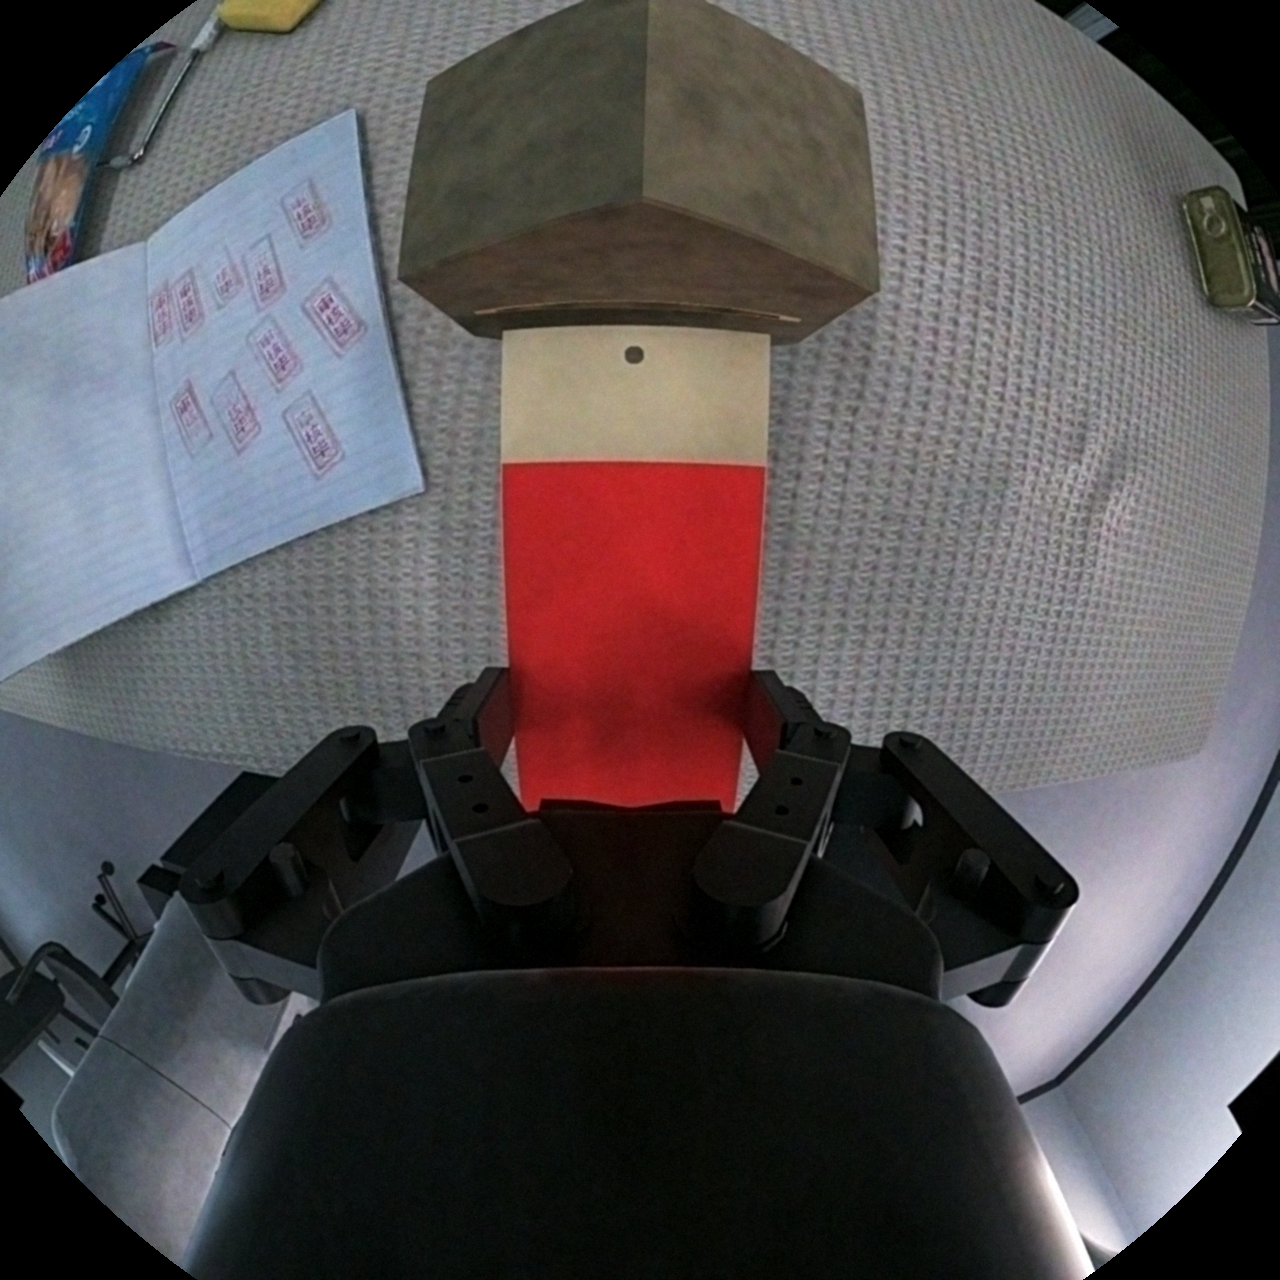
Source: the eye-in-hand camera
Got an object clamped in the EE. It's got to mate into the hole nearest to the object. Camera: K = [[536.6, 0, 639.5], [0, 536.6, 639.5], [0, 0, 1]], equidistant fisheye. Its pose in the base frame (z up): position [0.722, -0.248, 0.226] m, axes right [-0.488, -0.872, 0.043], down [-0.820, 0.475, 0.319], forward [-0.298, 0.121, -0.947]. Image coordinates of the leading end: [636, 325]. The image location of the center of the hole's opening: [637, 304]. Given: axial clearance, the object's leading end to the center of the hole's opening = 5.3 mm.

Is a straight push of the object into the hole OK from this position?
Yes. It's lined up and straight, so guide it straight in.
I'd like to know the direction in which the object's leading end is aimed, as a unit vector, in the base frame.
[0.86, -0.51, 0.00]
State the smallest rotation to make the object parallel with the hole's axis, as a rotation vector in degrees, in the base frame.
[0, 0, 0]
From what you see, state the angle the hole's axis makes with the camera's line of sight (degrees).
73°
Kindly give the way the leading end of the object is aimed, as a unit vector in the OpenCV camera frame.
[0.02, -0.95, -0.32]
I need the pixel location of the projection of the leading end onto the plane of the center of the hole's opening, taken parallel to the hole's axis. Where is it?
[637, 306]
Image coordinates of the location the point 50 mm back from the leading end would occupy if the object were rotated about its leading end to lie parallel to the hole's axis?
[632, 513]
